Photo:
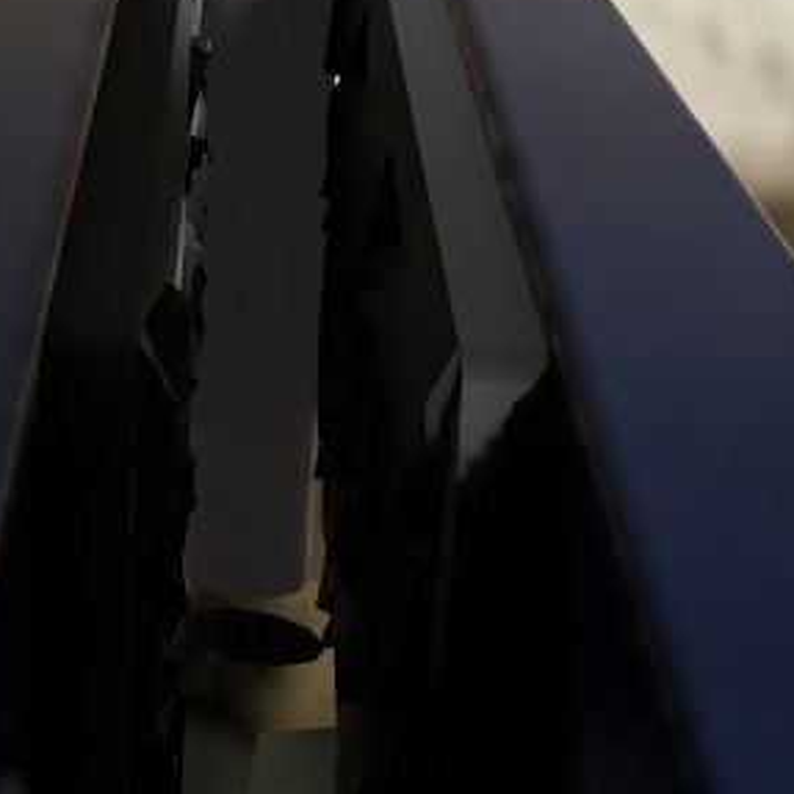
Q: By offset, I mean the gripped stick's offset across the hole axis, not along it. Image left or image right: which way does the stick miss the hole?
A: Image left
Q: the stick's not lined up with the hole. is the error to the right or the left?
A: to the left
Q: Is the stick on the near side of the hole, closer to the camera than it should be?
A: No
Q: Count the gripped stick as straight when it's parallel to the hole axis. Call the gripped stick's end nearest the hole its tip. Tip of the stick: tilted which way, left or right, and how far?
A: 7° to the right
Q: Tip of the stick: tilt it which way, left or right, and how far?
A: 7° to the left
